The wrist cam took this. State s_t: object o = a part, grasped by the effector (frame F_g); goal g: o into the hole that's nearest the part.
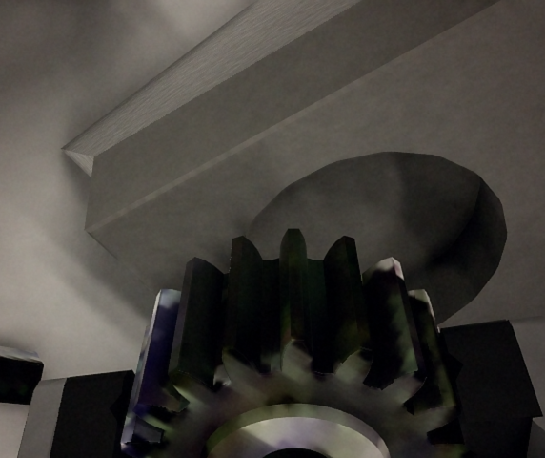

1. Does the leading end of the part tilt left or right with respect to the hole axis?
right

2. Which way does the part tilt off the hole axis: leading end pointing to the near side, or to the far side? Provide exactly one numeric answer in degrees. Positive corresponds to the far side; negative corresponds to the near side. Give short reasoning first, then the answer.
Leading end at x=291, y=348
20 mm back along its center line: x=293, y=441
If it were straight, that would be at x=307, y=452
The difference has a component of 11.5 px to the near side
At about 3.55 px/mm, that's 11.5 / 3.55 = 3.2 mm
Its back end leans asin(3.2 / 20) = 9° that way, so its leading end points to the far side
Answer: 9

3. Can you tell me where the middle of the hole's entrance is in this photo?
x=371, y=262

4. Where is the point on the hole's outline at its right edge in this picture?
x=507, y=232

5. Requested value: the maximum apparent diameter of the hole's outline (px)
274 px

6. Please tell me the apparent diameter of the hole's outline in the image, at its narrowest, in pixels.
189 px

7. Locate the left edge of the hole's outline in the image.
x=239, y=291

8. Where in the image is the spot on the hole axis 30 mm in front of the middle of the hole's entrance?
x=410, y=391

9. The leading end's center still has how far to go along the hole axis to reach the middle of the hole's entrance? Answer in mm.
19.0 mm

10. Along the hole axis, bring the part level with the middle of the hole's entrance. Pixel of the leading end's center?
x=278, y=270
